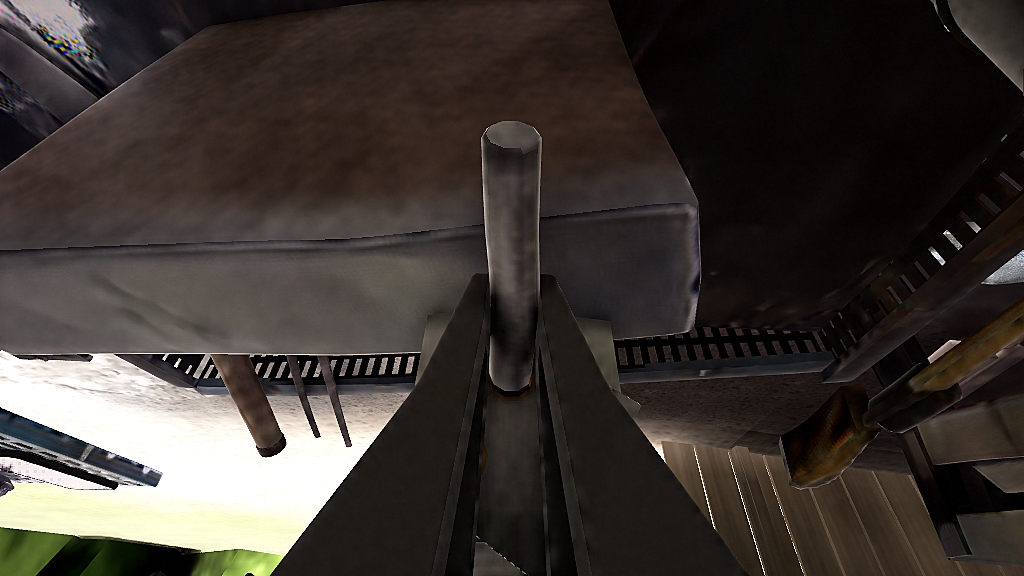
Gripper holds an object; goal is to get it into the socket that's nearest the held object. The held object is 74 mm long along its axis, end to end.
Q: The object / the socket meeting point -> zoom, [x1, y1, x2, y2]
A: [420, 270, 590, 440]
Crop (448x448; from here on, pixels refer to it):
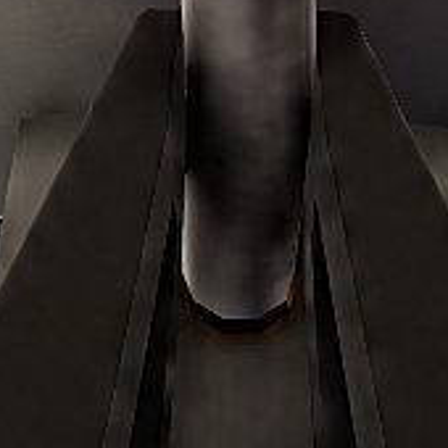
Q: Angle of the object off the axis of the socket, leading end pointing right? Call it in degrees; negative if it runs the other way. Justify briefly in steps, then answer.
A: Leading end at (238, 274)
30 mm back along its center line: (243, 116)
If it were straight, that would be at (245, 174)
The difference has a component of 1.6 px left
At about 12.15 px/mm, that's 1.6 / 12.15 = 0.1 mm
Its tail end leans asin(0.1 / 30) = 0° that way
Final answer: 0
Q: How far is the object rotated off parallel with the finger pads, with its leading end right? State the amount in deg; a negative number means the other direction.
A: -1
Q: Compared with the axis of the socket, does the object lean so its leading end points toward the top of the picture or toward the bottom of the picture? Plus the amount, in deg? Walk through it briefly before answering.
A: Leading end at (238, 274)
30 mm back along its center line: (243, 116)
If it were straight, that would be at (245, 174)
The difference has a component of 59.7 px toward the top of the picture
At about 11.32 px/mm, that's 59.7 / 11.32 = 5.3 mm
Its tail end leans asin(5.3 / 30) = 10° that way, so its leading end points toward the bottom of the picture
Final answer: down, 10 degrees
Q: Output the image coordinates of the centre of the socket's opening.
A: (238, 280)
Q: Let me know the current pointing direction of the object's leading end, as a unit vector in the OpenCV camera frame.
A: [-0.02, 0.61, 0.80]
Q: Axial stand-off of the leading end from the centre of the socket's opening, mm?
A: Hard to tell when looking along the axis: about 0 to 9 mm. A side view would help.
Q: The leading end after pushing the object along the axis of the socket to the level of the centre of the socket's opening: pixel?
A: (237, 285)
